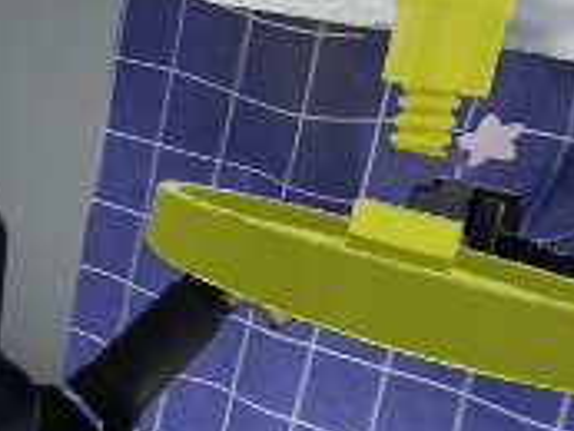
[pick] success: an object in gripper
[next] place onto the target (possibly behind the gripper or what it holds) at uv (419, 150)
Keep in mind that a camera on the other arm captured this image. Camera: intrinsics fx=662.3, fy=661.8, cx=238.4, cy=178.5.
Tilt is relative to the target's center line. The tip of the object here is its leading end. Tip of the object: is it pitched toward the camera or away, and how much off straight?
Away, 8°
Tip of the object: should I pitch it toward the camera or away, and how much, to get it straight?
Toward, 8°
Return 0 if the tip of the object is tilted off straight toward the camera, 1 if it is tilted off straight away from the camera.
1
